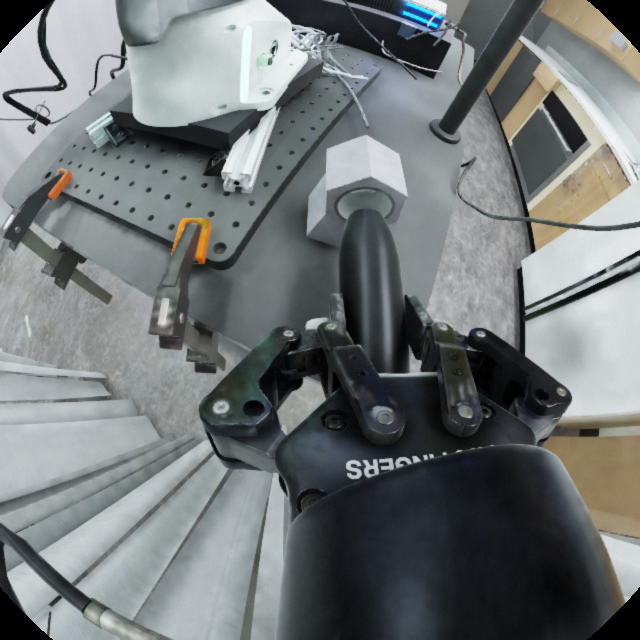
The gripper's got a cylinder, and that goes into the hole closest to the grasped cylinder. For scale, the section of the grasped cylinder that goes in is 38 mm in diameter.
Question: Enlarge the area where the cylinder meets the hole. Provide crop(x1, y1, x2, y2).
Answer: crop(200, 140, 520, 460)
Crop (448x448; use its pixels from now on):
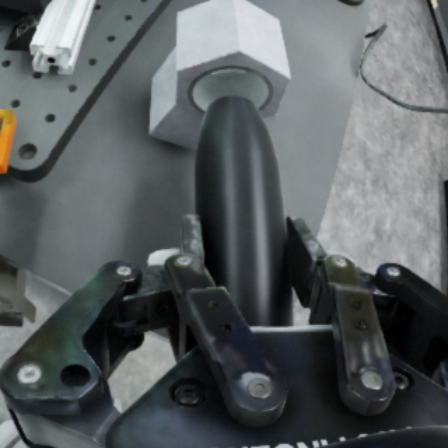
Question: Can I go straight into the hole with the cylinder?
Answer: Yes. It's lined up and straight, so push it straight in.
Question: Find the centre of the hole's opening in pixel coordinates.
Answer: (230, 94)
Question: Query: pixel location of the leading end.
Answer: (231, 109)
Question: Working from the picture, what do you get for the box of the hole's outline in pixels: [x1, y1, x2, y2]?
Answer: [192, 69, 268, 116]
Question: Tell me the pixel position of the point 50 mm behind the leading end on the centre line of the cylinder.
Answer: (239, 199)
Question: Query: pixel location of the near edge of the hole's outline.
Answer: (228, 69)
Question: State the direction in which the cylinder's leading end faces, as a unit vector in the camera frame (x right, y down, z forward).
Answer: [0.00, -0.95, 0.31]
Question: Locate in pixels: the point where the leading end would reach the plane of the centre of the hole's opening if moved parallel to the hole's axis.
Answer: (230, 93)
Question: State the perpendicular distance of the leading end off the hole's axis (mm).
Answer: 0 mm
